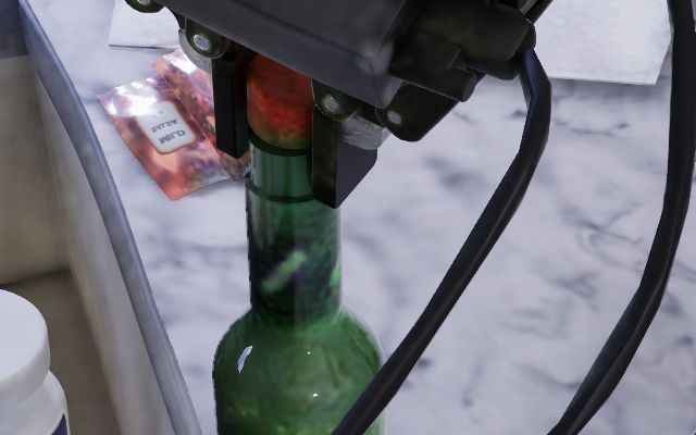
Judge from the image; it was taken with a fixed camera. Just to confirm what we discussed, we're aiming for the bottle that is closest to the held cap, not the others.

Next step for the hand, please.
Swing the held cap's upper end 12 deg further from the camera, pivoting on its lower end. Move the held cap 1.7 mm to the left and 2.0 mm nearer to the camera. Then slide it straight on.
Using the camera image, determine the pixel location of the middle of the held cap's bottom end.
(297, 113)
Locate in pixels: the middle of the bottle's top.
(290, 130)
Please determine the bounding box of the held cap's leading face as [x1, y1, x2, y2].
[247, 77, 346, 150]
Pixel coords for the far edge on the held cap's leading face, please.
(296, 77)
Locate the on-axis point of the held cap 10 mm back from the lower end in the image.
(296, 86)
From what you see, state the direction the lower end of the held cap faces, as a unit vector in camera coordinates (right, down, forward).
[-0.01, 0.66, 0.75]
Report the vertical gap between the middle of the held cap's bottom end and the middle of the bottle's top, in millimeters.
4.0 mm
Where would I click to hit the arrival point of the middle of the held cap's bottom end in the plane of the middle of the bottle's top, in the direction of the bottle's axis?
(297, 126)
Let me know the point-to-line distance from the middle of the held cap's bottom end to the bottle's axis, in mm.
2.7 mm
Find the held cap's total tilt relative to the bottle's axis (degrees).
12 deg
